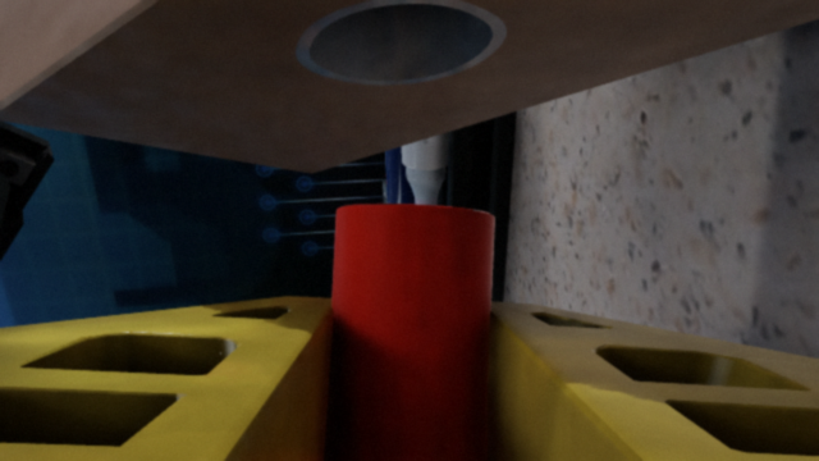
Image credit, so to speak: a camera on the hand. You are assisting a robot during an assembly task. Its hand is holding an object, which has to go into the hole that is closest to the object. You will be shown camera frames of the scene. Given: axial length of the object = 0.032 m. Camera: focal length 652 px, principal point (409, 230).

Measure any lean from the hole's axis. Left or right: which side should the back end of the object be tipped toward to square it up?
Right
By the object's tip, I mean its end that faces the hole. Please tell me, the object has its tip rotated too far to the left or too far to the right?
Too far to the right.
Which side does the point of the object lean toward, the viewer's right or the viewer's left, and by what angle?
The viewer's right, 7.5°
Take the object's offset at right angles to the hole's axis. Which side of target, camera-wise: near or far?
Far.
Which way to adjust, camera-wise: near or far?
Near.
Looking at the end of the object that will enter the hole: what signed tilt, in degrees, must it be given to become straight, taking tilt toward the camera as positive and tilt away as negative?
-3.9°
